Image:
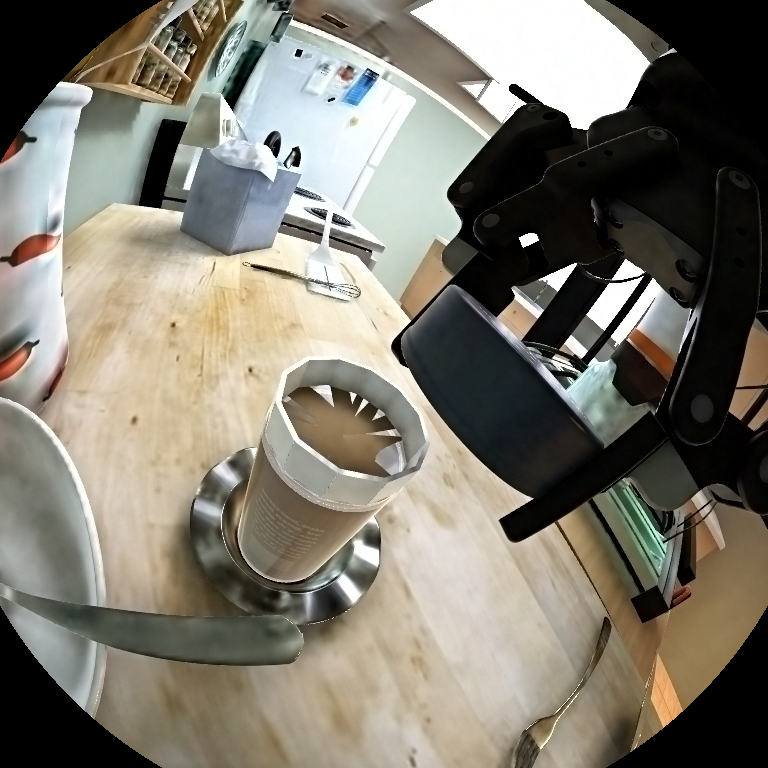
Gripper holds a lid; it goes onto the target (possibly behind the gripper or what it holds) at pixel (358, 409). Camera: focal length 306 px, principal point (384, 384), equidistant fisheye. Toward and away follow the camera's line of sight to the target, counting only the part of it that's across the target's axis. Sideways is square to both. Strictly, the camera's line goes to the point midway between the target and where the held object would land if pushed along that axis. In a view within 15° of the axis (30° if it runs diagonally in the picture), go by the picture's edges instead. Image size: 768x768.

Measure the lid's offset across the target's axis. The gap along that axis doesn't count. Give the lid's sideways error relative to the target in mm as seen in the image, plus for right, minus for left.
+25.3 mm
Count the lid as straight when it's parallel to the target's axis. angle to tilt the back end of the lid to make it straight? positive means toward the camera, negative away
+8°
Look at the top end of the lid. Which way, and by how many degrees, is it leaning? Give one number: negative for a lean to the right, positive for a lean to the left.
-7°
